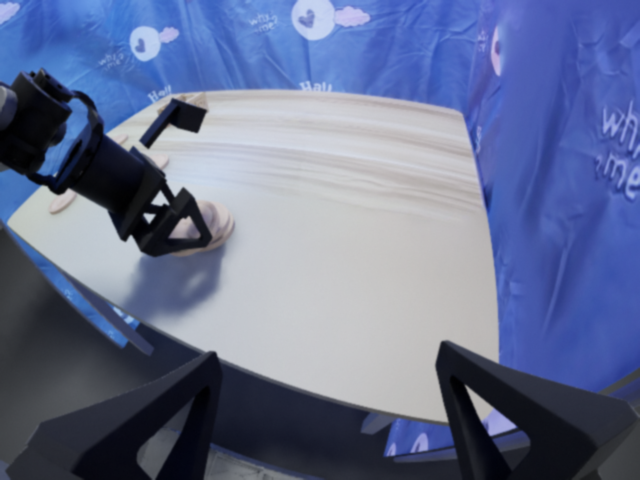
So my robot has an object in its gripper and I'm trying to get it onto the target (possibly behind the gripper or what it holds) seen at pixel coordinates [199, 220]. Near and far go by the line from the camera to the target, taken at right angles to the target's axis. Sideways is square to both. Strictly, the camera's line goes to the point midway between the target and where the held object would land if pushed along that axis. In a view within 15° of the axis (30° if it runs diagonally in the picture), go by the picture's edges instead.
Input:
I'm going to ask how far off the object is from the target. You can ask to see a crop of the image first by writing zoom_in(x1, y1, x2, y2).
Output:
zoom_in(140, 160, 280, 300)
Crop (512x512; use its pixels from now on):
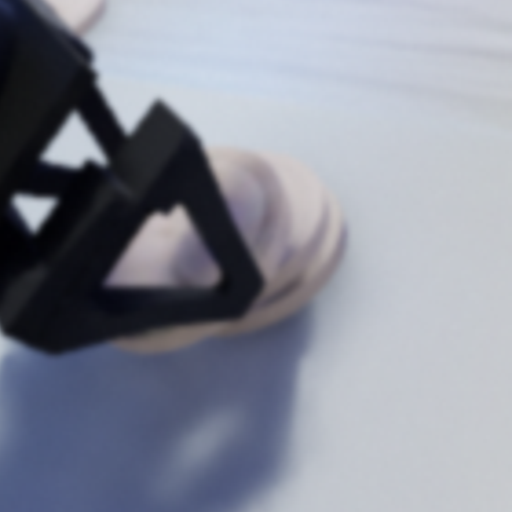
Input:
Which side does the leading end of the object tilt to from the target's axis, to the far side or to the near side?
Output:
Far side
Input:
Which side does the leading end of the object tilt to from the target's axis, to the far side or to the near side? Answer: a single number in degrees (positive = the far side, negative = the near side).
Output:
3
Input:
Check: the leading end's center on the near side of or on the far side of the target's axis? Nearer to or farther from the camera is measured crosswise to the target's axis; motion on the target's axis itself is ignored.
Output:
Near side
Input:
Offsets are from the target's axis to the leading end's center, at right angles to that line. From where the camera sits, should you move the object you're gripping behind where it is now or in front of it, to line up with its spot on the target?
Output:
Behind
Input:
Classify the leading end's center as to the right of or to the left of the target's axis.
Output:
Left
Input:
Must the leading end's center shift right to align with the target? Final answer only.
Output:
Yes
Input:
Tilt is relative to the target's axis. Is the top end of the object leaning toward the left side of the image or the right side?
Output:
Left side
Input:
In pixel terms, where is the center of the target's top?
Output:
(219, 219)
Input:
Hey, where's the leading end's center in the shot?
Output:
(185, 252)
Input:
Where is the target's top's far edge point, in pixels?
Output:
(194, 163)
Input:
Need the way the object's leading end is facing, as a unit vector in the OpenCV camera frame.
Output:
[0.13, 0.58, 0.80]
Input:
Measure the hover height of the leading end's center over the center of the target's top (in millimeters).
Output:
14
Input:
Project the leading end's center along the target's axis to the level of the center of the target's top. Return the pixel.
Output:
(198, 282)
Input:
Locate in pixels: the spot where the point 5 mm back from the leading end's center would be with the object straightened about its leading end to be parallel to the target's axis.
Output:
(180, 241)
